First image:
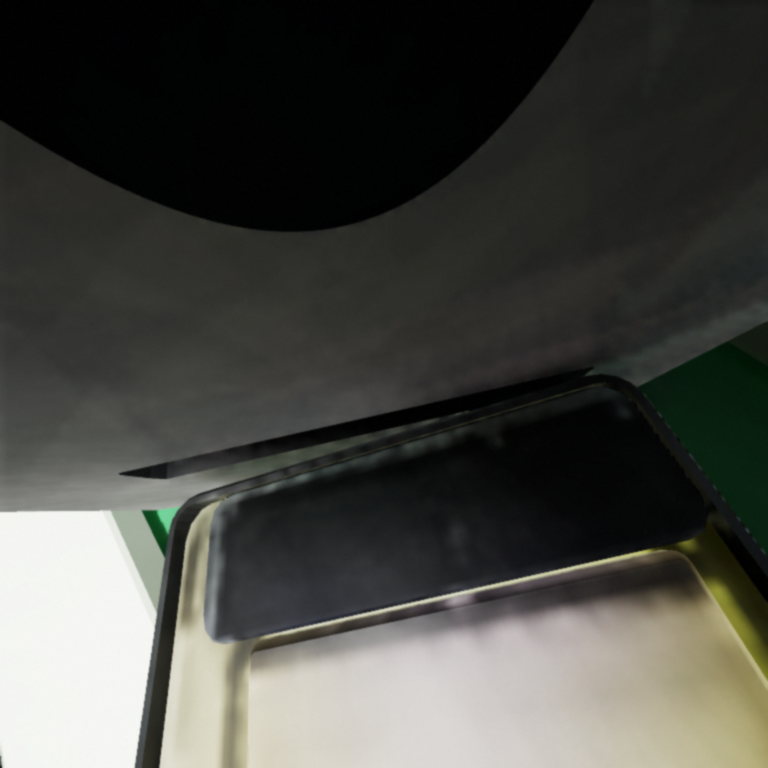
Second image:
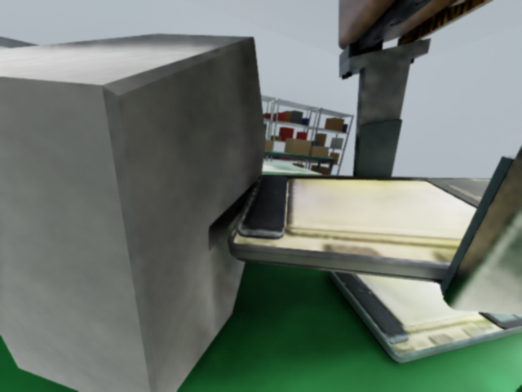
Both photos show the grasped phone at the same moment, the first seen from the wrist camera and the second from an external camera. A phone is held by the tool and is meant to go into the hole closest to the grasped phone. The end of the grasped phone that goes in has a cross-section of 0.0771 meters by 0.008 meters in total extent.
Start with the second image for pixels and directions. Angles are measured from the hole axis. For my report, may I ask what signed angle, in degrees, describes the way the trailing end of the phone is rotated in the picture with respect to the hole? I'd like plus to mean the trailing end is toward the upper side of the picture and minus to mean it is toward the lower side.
+7°
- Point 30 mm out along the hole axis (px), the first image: x=407, y=634
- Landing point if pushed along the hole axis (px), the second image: x=242, y=202
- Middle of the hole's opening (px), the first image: x=366, y=426
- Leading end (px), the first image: x=380, y=445
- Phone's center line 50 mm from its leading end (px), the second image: x=339, y=207
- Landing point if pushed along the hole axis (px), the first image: x=376, y=424
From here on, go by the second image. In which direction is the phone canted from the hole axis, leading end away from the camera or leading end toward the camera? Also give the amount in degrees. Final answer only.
Away, 3°
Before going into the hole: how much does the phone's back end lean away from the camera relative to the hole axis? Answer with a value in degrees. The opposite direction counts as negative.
-3
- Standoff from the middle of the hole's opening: 4 mm
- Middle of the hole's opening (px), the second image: x=241, y=203
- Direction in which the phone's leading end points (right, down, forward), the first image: [-0.21, -0.84, 0.50]
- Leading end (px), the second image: x=248, y=203
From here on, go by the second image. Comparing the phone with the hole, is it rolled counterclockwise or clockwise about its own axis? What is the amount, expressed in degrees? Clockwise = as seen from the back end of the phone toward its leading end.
Counterclockwise, 11°
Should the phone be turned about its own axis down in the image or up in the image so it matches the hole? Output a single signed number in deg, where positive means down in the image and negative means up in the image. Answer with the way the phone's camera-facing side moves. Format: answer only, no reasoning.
-11
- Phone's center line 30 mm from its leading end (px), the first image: x=430, y=678
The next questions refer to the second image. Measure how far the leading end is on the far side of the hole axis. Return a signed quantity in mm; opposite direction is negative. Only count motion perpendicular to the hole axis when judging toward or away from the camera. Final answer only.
+2
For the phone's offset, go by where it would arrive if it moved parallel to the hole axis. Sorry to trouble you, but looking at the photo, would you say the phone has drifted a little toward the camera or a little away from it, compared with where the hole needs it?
away
